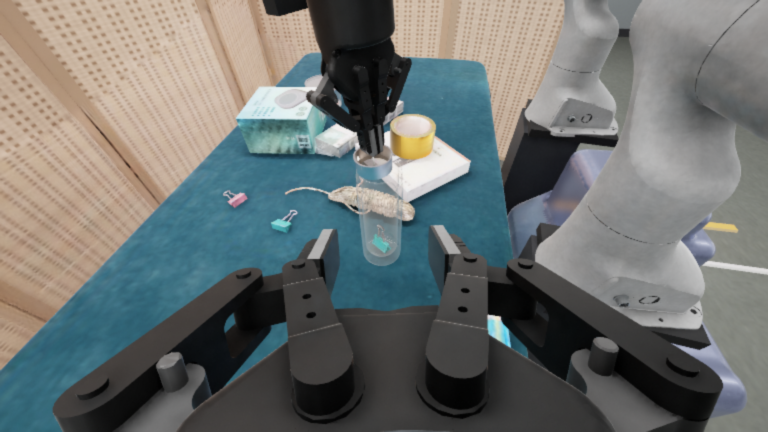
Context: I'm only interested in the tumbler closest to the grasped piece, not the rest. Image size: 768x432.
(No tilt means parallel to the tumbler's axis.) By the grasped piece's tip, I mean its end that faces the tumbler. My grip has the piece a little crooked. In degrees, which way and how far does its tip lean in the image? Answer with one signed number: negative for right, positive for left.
-3°

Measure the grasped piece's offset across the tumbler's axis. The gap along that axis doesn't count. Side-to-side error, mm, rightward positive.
-6.0 mm

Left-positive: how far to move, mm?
-6.0 mm

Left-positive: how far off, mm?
6.0 mm
